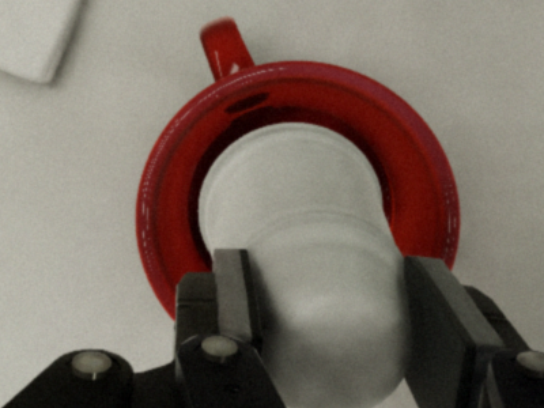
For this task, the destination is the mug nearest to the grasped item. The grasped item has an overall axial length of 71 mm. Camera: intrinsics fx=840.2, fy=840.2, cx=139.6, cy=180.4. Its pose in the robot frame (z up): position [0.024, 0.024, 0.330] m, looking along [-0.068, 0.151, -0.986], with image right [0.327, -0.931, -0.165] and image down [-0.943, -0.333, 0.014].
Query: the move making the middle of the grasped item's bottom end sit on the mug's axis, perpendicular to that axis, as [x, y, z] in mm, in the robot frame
[-3.8, -3.2, 0.0]
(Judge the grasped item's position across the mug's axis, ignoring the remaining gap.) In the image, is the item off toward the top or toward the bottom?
Top
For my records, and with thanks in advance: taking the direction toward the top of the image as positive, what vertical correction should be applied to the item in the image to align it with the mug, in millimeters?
-4.6 mm
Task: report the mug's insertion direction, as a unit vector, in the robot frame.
[0.00, 0.00, -1.00]
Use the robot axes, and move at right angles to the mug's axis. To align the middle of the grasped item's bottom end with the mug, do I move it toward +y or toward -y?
-y
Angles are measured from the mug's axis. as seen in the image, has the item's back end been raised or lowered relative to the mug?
it's been lowered.
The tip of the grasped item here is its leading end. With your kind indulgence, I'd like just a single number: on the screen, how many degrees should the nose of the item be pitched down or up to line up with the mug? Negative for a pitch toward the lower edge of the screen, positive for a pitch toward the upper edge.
-19°
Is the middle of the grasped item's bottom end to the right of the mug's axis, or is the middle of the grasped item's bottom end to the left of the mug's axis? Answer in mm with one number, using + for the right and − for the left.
-1.7
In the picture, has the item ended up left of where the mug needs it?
Yes
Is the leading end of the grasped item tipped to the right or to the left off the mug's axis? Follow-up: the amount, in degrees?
left, 7°
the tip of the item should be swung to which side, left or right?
right
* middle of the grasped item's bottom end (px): [288, 208]
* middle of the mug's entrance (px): [293, 220]
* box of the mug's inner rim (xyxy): [151, 77, 444, 362]
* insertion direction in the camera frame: [0.17, -0.01, 0.99]
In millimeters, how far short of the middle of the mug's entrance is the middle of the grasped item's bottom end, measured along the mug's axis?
Hard to tell from nearly end-on: roughly 24 to 50 mm. A side view would settle it.
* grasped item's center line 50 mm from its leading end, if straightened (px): [291, 220]
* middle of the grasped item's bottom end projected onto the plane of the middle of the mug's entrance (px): [287, 204]
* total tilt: 20°
